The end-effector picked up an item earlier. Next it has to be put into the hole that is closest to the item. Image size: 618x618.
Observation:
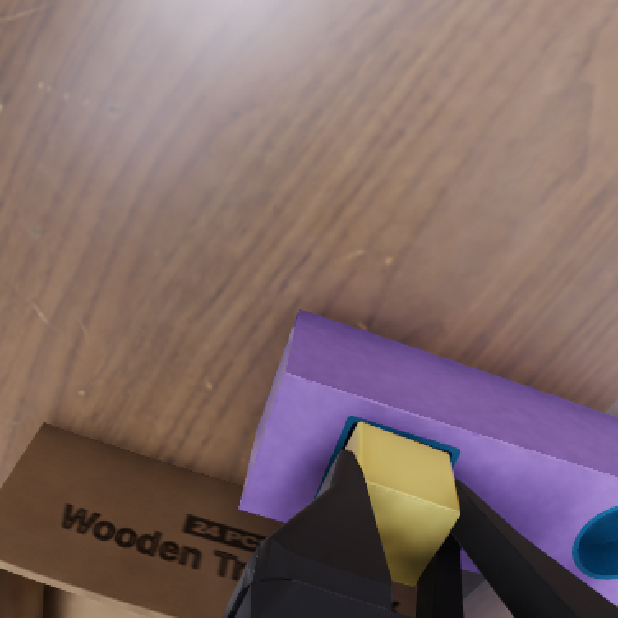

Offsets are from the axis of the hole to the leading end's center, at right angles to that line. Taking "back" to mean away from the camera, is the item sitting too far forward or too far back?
too far forward

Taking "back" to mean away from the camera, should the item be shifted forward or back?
back

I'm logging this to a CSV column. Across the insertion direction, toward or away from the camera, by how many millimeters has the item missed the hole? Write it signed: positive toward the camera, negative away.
4.0

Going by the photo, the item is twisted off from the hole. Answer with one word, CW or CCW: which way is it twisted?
CW
